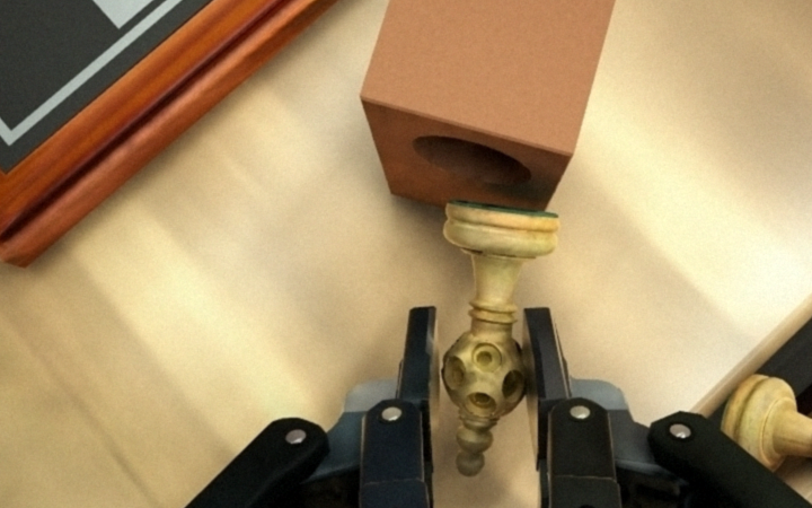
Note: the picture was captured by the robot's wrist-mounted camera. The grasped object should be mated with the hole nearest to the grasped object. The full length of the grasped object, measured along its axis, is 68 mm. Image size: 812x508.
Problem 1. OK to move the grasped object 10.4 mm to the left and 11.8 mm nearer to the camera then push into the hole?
Not yet. Swing the grasped object's tail end 9.0° to the left and 14.1° nearer to the camera, pivoting on its leading end. Then make that move, and slide it straight in.

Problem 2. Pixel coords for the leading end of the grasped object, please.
(503, 206)

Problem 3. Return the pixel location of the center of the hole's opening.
(470, 161)

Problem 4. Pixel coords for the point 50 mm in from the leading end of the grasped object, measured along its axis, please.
(478, 406)

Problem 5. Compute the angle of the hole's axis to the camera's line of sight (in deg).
74.3°

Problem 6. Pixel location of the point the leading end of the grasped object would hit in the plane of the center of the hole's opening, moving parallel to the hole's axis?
(509, 186)
